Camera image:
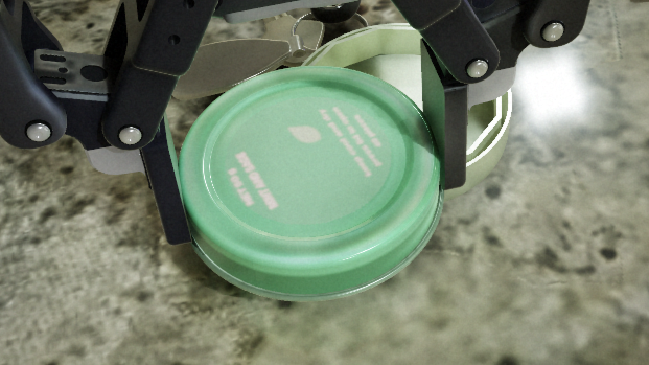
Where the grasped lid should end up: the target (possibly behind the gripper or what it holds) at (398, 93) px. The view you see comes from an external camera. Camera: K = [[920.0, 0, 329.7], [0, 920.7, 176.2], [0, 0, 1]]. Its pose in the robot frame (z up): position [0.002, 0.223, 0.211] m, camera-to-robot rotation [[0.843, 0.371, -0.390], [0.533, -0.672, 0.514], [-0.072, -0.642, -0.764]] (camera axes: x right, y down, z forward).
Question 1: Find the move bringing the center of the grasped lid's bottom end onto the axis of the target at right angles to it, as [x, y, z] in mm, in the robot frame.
[2.0, 44.7, 0.0]

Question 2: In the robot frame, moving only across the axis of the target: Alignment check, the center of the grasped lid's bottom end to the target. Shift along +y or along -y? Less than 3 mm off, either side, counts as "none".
+y

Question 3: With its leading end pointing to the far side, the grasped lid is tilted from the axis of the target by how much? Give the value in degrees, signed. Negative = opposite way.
1

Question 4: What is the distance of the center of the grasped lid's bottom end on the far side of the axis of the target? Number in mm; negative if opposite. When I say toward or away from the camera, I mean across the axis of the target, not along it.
-35.7

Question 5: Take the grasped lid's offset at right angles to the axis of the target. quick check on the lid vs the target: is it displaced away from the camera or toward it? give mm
toward the camera, 35.7 mm

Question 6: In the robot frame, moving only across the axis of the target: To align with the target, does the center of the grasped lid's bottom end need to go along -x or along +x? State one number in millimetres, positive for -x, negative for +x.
-2.0

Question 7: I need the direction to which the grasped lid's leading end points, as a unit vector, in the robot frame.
[-0.02, 0.00, -1.00]

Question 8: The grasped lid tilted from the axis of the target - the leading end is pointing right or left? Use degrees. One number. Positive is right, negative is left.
-1

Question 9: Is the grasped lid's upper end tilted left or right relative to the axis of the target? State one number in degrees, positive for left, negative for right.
-1
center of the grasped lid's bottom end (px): (311, 189)
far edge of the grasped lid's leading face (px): (308, 94)
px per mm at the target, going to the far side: 2.4
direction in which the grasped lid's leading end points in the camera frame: [0.05, 0.63, 0.77]
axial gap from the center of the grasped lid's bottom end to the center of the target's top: 1.4 mm
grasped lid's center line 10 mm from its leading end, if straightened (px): (308, 165)
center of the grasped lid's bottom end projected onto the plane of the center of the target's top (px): (311, 192)
